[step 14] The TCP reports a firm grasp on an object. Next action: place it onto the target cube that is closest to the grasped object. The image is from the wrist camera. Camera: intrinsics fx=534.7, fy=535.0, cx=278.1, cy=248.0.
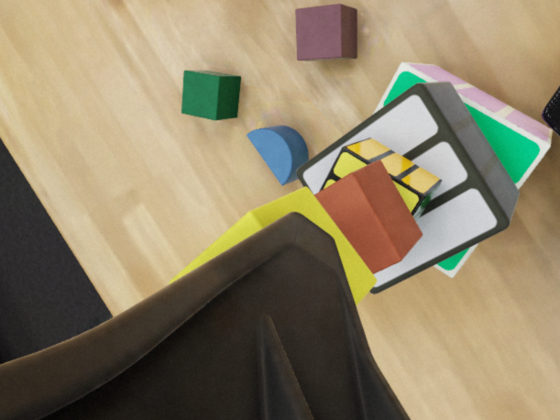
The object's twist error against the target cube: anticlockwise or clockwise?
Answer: The twist error is anticlockwise.

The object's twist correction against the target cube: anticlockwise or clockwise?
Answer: The twist correction is clockwise.

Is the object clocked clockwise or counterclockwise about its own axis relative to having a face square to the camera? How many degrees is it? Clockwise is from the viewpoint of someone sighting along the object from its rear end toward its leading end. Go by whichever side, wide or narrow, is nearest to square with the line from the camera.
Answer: 0 degrees

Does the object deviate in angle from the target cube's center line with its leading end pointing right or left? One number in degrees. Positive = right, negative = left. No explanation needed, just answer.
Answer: 0

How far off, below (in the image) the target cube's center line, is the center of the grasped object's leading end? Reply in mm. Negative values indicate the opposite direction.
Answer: -0.3
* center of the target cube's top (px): (336, 238)
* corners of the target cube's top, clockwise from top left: (274, 217), (351, 171), (403, 261), (321, 299)
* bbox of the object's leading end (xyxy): [232, 184, 379, 334]
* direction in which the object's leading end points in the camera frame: [0.44, -0.28, 0.85]
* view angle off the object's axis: 30 degrees
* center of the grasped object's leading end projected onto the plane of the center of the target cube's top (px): (336, 237)
